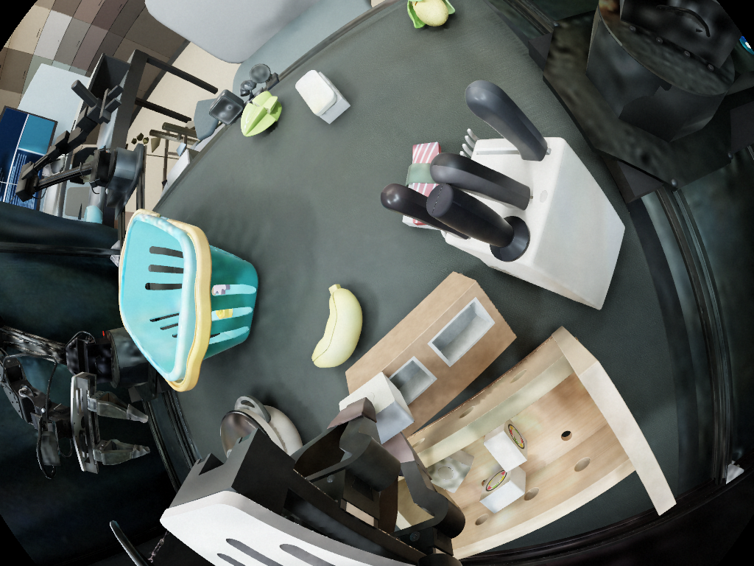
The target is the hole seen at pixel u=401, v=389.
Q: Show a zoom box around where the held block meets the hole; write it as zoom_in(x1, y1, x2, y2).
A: zoom_in(220, 250, 460, 490)
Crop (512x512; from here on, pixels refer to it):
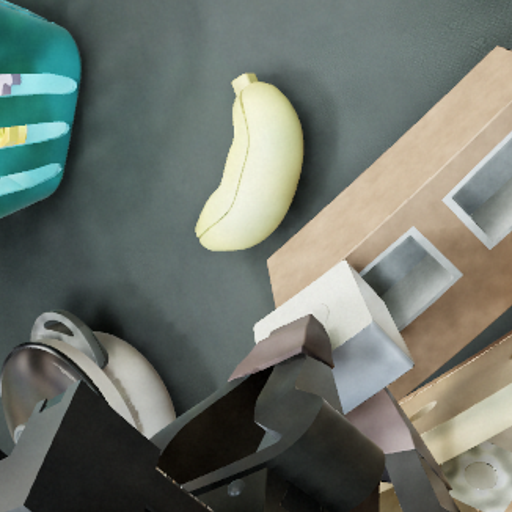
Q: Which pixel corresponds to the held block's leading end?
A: (318, 313)
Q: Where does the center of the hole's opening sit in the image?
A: (387, 297)
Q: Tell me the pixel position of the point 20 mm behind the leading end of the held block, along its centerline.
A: (329, 348)
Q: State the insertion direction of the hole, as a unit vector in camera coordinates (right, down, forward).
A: [-0.18, -0.20, 0.96]
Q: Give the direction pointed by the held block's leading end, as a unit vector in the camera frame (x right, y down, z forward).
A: [-0.18, -0.19, 0.96]
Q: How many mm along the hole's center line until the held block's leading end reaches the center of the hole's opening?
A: 3 mm
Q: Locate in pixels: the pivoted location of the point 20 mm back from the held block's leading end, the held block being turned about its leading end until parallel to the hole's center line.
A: (329, 348)
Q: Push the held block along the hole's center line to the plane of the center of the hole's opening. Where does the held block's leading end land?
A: (317, 309)
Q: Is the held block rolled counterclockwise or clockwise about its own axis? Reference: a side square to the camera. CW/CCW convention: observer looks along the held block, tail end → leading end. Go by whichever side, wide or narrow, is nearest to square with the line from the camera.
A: Counterclockwise
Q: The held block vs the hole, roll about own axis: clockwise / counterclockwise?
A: Clockwise
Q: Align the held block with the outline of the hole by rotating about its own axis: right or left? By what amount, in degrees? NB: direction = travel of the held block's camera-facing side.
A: 5° left
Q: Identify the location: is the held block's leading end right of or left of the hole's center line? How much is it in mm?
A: 23 mm left
